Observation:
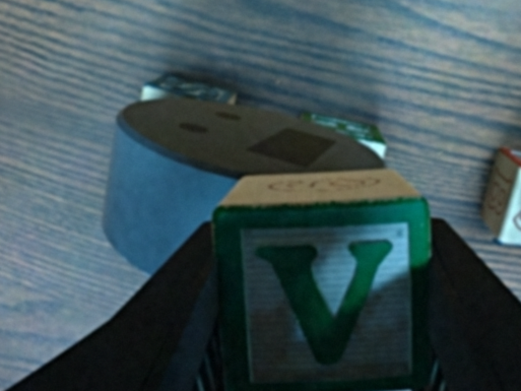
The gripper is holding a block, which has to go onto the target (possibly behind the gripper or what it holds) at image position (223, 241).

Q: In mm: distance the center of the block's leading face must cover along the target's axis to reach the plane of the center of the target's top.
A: 19.8 mm
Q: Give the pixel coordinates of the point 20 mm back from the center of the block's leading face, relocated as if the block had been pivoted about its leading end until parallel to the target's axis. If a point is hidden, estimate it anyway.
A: [323, 302]
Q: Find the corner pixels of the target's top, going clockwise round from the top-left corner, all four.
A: [197, 165], [276, 183], [249, 310], [175, 293]
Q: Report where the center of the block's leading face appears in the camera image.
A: [322, 250]
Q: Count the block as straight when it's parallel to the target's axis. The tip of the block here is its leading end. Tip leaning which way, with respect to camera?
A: Away from the camera.
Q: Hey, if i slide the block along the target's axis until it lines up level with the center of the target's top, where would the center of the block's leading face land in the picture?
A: [320, 213]
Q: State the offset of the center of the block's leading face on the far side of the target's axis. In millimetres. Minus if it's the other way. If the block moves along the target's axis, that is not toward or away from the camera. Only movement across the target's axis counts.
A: -10.9
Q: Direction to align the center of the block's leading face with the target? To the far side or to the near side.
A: far side
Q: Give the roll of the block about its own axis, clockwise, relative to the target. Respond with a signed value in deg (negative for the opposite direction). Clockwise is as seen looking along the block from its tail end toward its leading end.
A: -15
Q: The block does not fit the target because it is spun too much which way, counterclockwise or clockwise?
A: counterclockwise
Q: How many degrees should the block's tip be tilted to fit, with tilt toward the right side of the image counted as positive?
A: -2°
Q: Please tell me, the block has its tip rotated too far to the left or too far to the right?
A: Too far to the right.
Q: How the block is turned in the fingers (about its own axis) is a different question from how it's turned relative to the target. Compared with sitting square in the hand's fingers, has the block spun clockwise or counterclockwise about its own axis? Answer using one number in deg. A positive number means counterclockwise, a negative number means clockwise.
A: 2
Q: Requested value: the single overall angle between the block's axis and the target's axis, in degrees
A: 9 deg
